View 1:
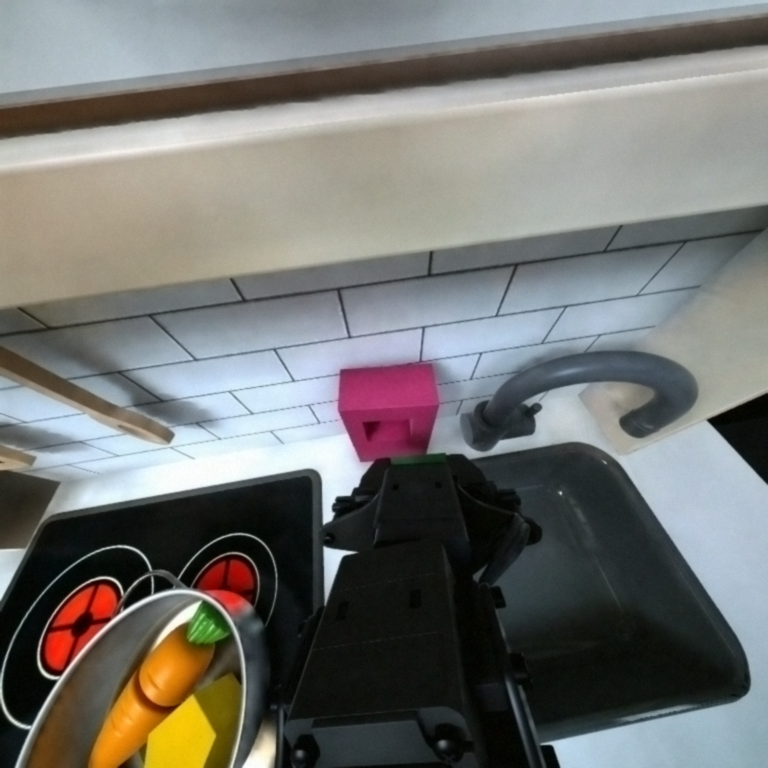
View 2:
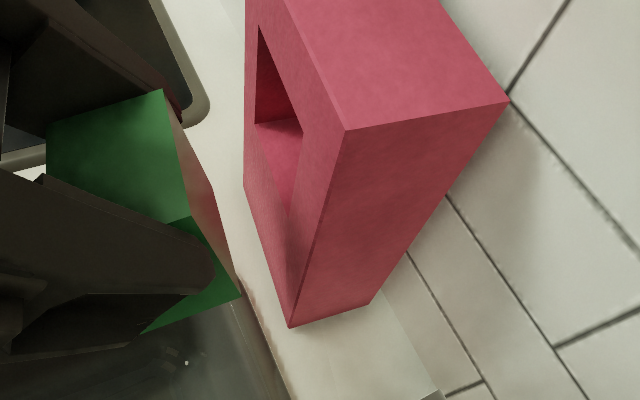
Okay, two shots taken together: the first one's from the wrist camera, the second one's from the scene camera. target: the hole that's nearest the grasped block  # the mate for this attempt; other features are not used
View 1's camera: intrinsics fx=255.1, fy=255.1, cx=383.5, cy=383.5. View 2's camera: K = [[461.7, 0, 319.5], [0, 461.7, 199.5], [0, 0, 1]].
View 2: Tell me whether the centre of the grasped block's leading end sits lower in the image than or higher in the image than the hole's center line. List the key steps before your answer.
Leading end at (204, 197), hole at (274, 127)
Gap along the axis ≈ 23.5 mm
Pushed straight in, it lands at (298, 178)
Its miss has a component of 54.1 px down in the image
Scale that way ≈ 3.8 px/mm
Offset = 54.1 / 3.8 = 14.2 mm
Answer: lower
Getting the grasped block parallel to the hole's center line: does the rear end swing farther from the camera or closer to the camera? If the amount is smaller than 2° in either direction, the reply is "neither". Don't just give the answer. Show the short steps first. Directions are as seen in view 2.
If it were straight, the grasped block would be seen about 87° from end-on
It's seen about 97° from end-on
Its rear end leans 97 - 87 = 10° farther from the camera, so its leading end points closer to the camera
Answer: closer
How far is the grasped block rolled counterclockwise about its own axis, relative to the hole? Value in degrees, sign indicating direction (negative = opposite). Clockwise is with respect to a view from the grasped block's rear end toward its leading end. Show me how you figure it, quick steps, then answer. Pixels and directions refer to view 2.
Across its leading end, its midline runs from (190, 144) to (220, 262)
Matched to the hole, that would run from (188, 139) to (223, 266)
So it's rolled about 6° counterclockwise
Answer: +6
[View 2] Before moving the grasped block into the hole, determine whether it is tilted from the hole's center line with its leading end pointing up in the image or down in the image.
up
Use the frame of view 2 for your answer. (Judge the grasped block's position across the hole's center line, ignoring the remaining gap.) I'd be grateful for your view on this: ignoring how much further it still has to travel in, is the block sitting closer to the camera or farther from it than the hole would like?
closer
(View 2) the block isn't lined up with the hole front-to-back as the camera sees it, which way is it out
forward, toward the camera
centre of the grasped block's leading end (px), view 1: (418, 457)
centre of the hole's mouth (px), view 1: (388, 431)
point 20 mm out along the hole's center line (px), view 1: (390, 456)
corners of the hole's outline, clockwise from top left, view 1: (362, 422), (413, 418), (411, 438), (367, 441)
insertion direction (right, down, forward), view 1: [-0.04, -0.83, 0.55]
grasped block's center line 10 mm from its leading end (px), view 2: (163, 212)
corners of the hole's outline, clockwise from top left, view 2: (258, 24), (303, 132), (288, 219), (254, 124)
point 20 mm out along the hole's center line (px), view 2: (201, 140)
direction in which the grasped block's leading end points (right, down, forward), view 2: [0.94, -0.33, 0.11]
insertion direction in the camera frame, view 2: [0.93, -0.21, 0.30]
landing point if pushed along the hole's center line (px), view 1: (414, 427)
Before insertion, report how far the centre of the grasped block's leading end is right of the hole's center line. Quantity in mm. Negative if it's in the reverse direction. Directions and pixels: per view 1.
+20.7
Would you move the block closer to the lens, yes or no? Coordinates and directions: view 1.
No
